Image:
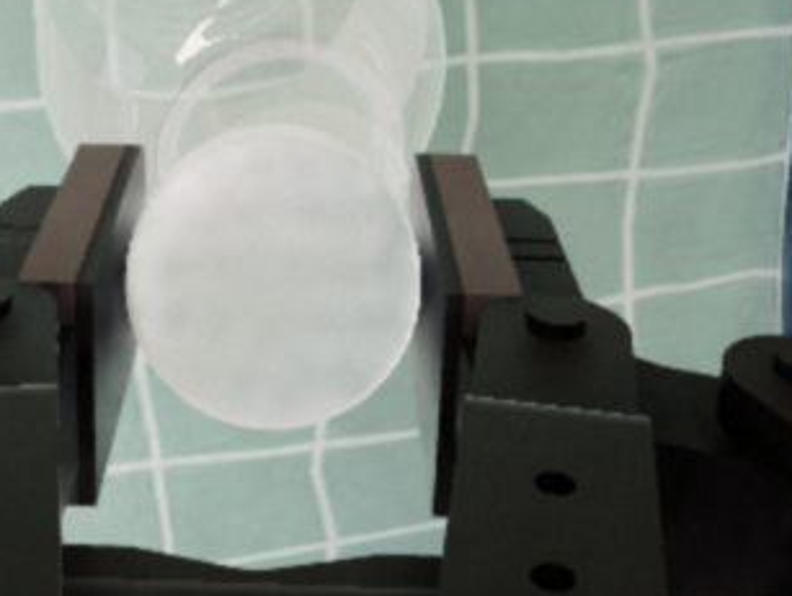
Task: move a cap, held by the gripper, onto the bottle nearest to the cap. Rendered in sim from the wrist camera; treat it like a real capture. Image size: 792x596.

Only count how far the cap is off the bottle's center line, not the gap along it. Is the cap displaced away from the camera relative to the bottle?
Yes

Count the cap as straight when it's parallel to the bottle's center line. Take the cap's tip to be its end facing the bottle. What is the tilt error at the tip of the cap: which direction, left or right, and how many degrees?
Right, 2.9°

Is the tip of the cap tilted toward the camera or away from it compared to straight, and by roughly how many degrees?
Away from the camera, 20.5°

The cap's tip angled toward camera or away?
away

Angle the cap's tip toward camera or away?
toward

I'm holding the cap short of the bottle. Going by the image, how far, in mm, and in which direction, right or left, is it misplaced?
5 mm, left

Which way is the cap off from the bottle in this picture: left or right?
left

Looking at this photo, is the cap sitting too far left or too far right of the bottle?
It's sitting too far left.
